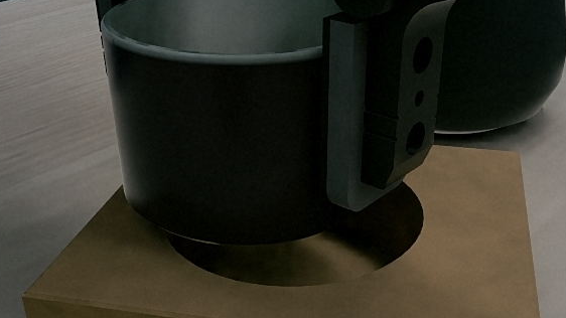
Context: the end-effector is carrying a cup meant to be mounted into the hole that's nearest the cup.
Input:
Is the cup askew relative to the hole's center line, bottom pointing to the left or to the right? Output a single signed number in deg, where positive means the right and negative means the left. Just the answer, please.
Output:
-1

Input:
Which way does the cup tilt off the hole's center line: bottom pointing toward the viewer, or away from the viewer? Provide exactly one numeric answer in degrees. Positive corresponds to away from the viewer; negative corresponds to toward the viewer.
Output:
-1

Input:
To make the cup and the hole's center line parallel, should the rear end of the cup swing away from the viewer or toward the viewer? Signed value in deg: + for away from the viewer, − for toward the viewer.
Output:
-1

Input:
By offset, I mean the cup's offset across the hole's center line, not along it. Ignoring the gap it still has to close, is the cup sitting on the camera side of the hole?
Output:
No

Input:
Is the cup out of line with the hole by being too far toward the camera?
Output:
No
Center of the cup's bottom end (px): (250, 185)
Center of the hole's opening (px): (292, 208)
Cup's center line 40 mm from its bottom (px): (246, 15)
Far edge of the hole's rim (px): (288, 151)
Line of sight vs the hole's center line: 59°
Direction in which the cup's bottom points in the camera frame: [-0.01, 0.88, 0.47]
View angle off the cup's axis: 62°
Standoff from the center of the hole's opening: 2.9 mm
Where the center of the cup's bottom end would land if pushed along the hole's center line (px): (250, 196)
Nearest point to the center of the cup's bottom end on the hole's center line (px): (292, 197)
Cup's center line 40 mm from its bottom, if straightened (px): (242, 16)
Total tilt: 2°
